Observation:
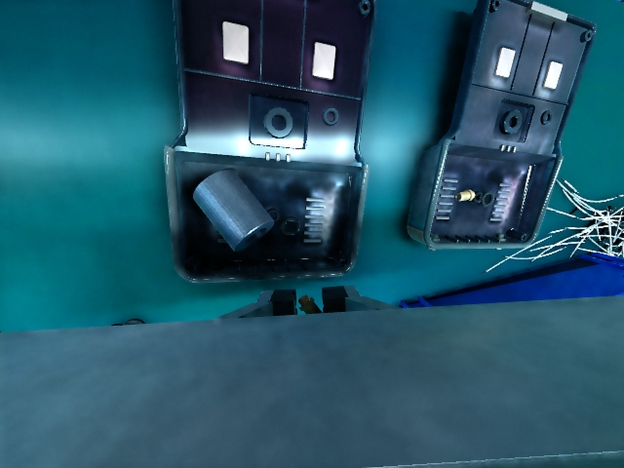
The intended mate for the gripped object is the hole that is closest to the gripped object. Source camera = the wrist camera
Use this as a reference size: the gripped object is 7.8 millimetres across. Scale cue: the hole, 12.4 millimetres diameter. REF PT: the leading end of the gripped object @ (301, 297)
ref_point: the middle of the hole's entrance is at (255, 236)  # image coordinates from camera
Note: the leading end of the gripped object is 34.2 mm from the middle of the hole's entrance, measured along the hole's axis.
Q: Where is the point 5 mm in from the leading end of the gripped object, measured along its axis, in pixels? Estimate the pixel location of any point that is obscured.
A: (308, 305)
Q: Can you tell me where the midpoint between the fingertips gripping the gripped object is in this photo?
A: (309, 302)
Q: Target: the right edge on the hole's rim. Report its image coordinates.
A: (266, 228)
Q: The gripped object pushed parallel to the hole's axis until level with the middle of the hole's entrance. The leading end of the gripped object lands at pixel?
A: (255, 238)
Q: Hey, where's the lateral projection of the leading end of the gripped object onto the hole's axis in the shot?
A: (303, 297)
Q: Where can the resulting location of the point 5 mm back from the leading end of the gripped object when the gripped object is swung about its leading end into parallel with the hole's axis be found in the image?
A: (308, 305)
